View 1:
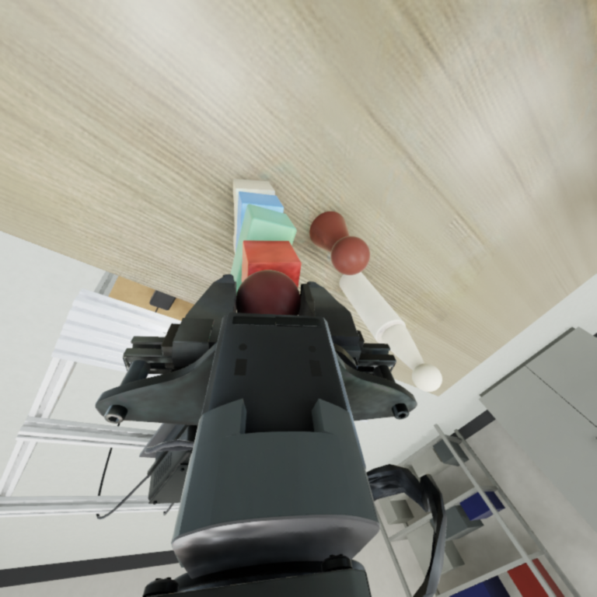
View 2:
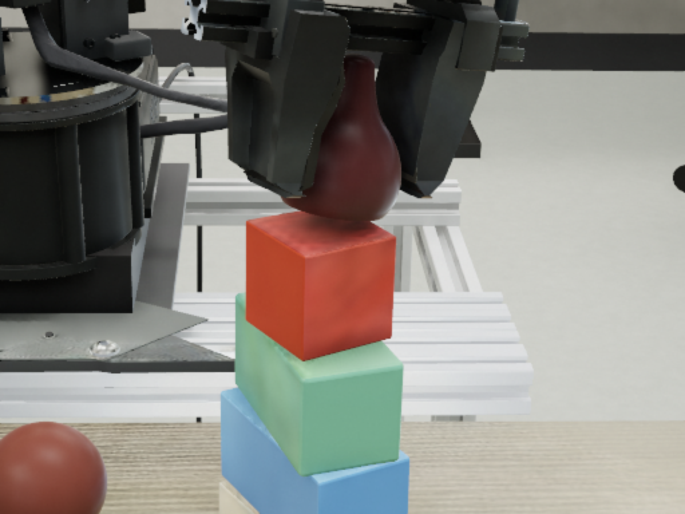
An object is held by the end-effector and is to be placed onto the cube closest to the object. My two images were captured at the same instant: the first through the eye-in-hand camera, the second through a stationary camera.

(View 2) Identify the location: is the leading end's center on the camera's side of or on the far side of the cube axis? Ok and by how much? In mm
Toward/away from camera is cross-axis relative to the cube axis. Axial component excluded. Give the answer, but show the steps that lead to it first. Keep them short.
View 2: leading end at (333, 206), cube at (321, 227)
View 1: leading end at (268, 292), cube at (273, 286)
Let g be the gap along the axis, d the offset away from view 2's camera, and s the offset to the right in view 2
s ≈ 3.0 mm
In view 2 it looks 5.6 mm out along the axis: 0.94 g + 0.35 d = 5.6
In view 1 it looks -3.5 mm across the axis (right is positive): -0.8 d - 0.6 s = -3.5
Solving: g = 5.2 mm, d = 2.1 mm
Answer: 2.1 mm to the far side

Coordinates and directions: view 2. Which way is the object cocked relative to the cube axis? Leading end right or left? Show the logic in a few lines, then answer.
Leading end at (333, 206)
30 mm back along its center line: (352, 95)
If it were straight, that would be at (335, 96)
The difference has a component of 16.6 px right
At about 3.88 px/mm, that's 16.6 / 3.88 = 4.3 mm
Its tail end leans asin(4.3 / 30) = 8° that way, so its leading end points left
Answer: left

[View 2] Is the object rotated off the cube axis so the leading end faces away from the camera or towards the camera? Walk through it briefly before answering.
If it were straight, the object would be seen about 70° from end-on
It's seen about 77° from end-on
Its tail end leans 77 - 70 = 7° away from the camera, so its leading end points towards the camera
Answer: towards

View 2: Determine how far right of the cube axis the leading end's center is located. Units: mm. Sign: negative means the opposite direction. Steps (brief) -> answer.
Leading end at (333, 206), cube at (321, 227)
Gap along the axis ≈ 5.2 mm
Pushed straight on, it lands at (332, 225)
Its miss has a component of 11.4 px right
Scale that way ≈ 3.78 px/mm
Offset = 11.4 / 3.78 = 3.0 mm
Answer: 3.0
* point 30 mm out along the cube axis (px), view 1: (285, 321)
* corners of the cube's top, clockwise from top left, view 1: (248, 262), (303, 262), (295, 307), (245, 308)
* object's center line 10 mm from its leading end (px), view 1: (268, 303)
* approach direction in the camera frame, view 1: [-0.25, -0.58, 0.78]
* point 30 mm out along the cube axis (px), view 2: (323, 118)
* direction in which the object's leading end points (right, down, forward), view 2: [-0.16, 0.95, 0.25]
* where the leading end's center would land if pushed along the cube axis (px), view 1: (267, 286)

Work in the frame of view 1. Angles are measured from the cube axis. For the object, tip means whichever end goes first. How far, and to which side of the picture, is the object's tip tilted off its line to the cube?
10° to the right

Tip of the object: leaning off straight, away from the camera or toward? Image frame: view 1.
Away

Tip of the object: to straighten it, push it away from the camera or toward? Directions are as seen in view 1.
Toward
